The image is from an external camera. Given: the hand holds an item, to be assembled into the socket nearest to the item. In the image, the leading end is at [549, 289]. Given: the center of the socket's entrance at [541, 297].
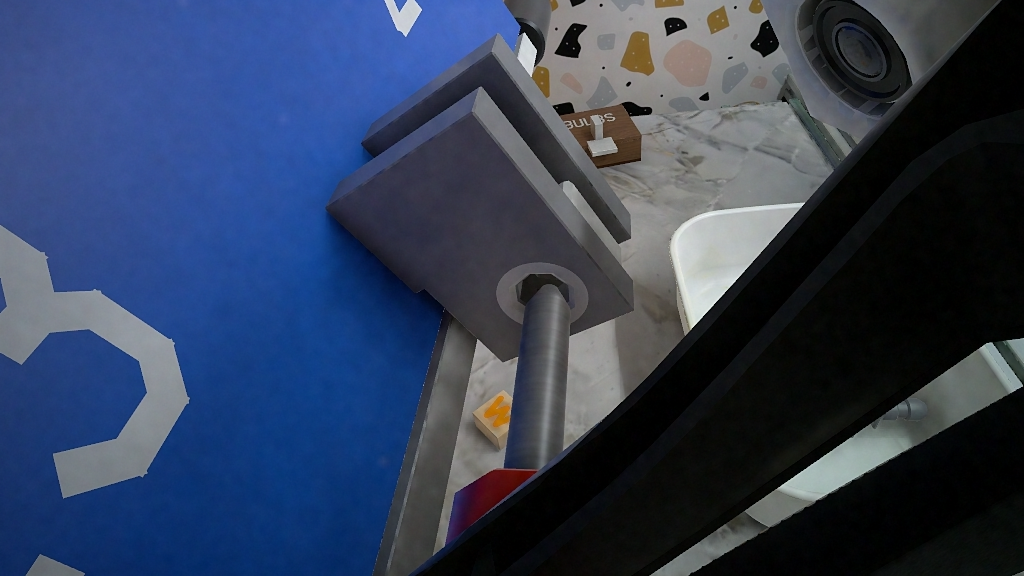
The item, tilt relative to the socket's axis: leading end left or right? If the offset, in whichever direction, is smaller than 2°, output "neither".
neither

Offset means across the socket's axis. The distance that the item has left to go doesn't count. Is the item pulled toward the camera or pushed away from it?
pulled

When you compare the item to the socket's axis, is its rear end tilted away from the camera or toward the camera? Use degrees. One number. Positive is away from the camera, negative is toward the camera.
-1.4

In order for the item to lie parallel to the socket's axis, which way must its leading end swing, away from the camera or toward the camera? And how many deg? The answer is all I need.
Toward, 1.4°

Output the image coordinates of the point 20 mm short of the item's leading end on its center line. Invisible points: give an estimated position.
[540, 389]

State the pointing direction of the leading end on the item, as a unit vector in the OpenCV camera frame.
[0.11, -0.67, 0.74]

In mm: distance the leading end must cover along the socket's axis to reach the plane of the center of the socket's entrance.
6.2 mm

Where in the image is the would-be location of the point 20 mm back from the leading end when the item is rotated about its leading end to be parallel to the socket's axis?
[539, 391]

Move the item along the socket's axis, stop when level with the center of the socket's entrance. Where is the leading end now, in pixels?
[552, 263]

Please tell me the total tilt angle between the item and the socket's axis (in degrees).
1.5°
